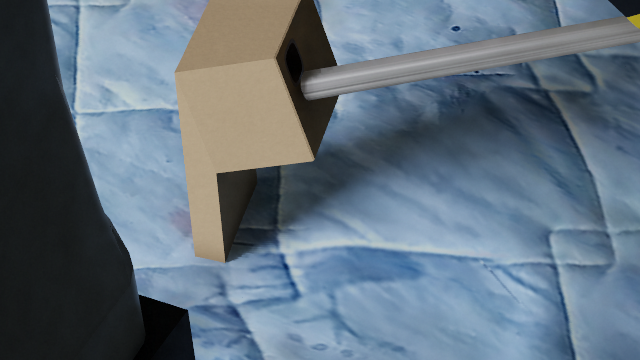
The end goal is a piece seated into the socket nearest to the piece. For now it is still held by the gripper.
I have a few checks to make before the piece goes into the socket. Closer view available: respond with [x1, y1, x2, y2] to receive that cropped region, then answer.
[250, 20, 410, 180]
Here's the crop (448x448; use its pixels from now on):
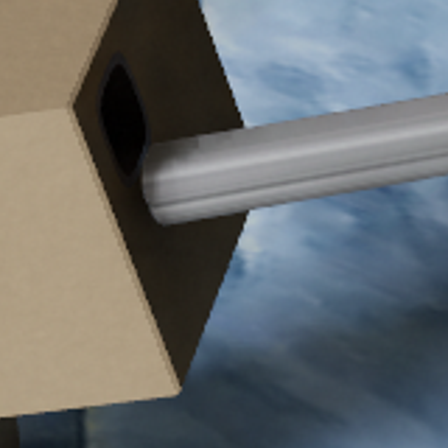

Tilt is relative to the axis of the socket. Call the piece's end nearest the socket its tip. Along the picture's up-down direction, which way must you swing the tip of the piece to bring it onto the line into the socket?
Upward

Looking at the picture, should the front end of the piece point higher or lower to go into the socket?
higher

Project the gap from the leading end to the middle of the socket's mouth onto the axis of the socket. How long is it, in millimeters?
1 mm

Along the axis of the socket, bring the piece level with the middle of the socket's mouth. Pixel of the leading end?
(138, 187)

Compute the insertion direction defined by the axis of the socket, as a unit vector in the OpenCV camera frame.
[-0.92, 0.11, 0.37]

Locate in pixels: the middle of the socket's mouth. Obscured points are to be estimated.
(123, 119)

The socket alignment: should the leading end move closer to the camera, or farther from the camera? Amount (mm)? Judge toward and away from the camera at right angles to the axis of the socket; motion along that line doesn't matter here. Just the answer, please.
2 mm closer

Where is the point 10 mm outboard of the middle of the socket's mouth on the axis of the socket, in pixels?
(215, 106)

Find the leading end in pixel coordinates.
(152, 185)
